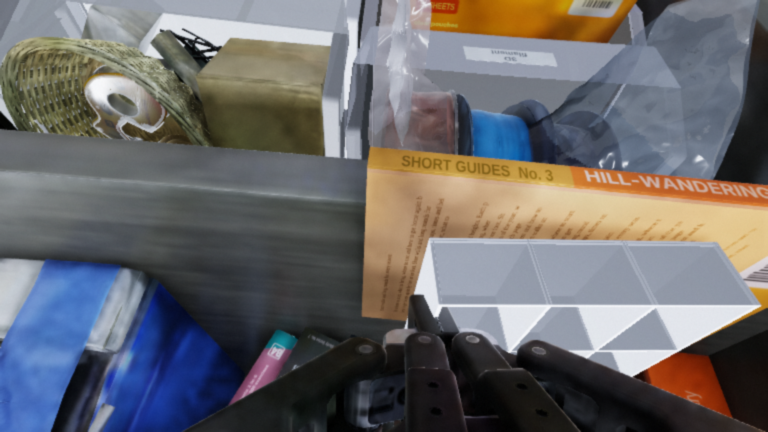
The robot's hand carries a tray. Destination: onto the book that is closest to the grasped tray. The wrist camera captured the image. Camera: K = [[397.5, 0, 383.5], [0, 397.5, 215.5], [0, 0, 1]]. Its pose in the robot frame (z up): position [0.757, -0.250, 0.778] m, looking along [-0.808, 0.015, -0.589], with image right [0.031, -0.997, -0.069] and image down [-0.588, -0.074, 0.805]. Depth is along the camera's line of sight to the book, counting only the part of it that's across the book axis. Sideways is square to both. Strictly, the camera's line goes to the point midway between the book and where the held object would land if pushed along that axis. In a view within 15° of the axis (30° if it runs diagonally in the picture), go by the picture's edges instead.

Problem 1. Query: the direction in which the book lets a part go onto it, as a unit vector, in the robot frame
[0.00, 0.00, -1.00]

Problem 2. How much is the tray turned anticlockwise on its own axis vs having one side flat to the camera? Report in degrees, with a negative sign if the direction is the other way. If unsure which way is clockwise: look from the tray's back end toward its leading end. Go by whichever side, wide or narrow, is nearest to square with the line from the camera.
-27

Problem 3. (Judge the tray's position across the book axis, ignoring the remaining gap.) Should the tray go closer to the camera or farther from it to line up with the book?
Farther

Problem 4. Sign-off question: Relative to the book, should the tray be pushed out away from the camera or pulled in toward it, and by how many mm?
Out away from the camera, 14 mm

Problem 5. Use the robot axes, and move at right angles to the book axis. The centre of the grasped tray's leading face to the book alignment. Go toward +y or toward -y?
-y

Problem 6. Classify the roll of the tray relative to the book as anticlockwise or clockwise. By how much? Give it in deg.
0°

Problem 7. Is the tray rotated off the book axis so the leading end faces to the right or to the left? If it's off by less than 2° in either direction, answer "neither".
left

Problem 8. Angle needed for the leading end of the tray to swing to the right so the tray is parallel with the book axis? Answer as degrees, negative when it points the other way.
6

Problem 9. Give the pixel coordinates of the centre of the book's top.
(572,283)

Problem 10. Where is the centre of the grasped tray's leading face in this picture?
(534,293)

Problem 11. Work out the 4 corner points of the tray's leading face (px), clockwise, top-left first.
(428,237), (716,240), (604,330), (403,330)

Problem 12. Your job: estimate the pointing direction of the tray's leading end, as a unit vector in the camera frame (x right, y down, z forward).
[-0.03, -0.78, 0.62]

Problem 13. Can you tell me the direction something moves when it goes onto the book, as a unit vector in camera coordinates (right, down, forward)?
[0.07, -0.81, 0.59]

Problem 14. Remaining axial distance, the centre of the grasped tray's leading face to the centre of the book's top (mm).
10 mm

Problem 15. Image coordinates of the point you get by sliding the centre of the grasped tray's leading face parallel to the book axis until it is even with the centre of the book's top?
(531,274)

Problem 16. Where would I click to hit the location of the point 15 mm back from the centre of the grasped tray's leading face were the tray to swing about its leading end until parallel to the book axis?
(539,323)
